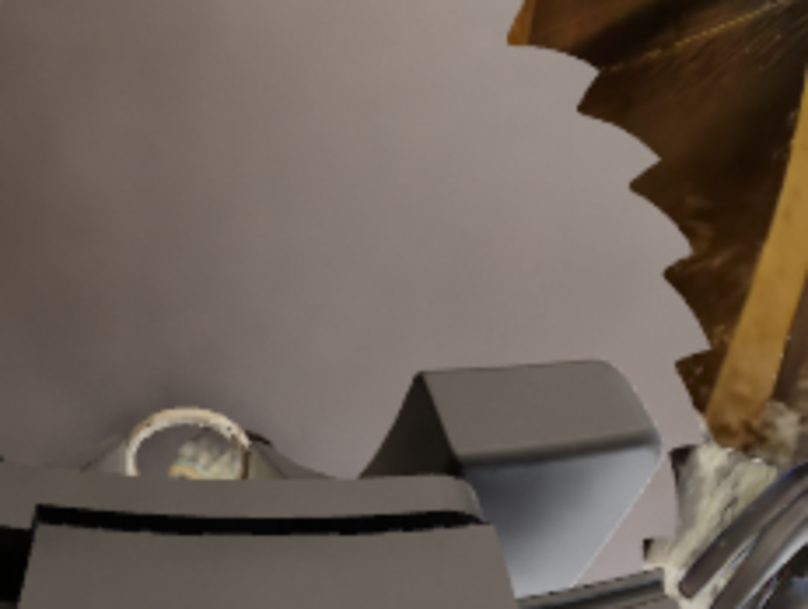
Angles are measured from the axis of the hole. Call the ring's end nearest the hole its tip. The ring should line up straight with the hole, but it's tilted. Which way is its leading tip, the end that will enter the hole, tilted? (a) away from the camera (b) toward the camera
b

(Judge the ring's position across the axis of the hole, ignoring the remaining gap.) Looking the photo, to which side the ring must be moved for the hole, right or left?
Right

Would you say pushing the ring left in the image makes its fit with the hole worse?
Yes

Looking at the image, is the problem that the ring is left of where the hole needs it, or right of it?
It's left of it.

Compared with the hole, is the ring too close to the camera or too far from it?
Too close

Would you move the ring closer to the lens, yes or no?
No

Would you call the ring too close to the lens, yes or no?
Yes
